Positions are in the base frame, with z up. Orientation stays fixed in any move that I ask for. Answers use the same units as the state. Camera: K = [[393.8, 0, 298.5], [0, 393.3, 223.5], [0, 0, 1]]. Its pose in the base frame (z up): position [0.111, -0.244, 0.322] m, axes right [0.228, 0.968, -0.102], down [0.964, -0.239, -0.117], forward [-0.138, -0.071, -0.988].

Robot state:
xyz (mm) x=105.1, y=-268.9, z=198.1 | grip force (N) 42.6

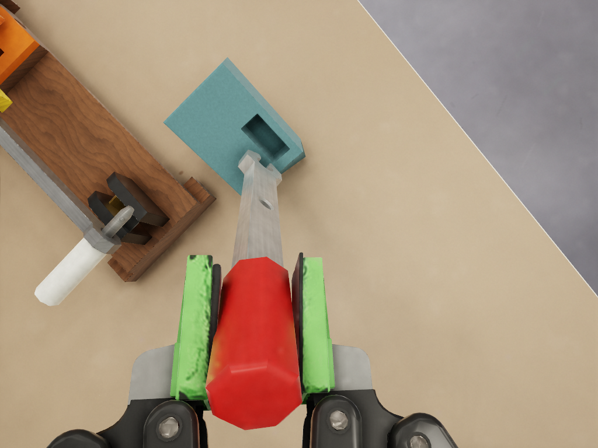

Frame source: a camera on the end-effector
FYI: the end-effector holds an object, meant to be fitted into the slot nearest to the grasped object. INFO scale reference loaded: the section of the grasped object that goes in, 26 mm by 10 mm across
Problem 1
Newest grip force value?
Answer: 42.6 N
